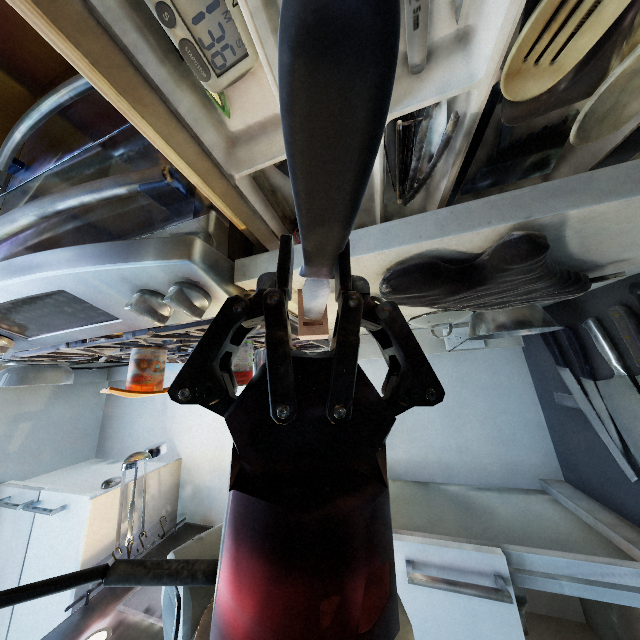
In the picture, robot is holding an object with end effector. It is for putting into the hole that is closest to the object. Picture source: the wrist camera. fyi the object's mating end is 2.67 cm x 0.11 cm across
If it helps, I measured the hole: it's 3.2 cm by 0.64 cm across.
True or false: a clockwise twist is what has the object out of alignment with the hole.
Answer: True

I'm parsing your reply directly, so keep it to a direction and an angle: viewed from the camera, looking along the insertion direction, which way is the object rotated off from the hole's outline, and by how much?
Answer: clockwise 5.4°

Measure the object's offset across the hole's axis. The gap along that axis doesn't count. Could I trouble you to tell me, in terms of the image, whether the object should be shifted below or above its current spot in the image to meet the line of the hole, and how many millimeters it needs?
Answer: Below, 5 mm

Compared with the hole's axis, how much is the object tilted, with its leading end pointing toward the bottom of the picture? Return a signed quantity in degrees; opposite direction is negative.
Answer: -0.9
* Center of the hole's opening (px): (312, 323)
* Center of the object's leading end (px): (313, 319)
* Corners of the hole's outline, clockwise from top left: (302, 322), (322, 321), (322, 325), (302, 325)
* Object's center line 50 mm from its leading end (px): (313, 310)
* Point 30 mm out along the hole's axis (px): (312, 318)

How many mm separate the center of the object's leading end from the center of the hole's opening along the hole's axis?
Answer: Unclear from nearly end-on: probably 0 to 19 mm. A side view would settle it.
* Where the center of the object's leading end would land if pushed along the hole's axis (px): (313, 320)
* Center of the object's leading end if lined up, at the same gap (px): (312, 322)
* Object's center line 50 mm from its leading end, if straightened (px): (313, 309)
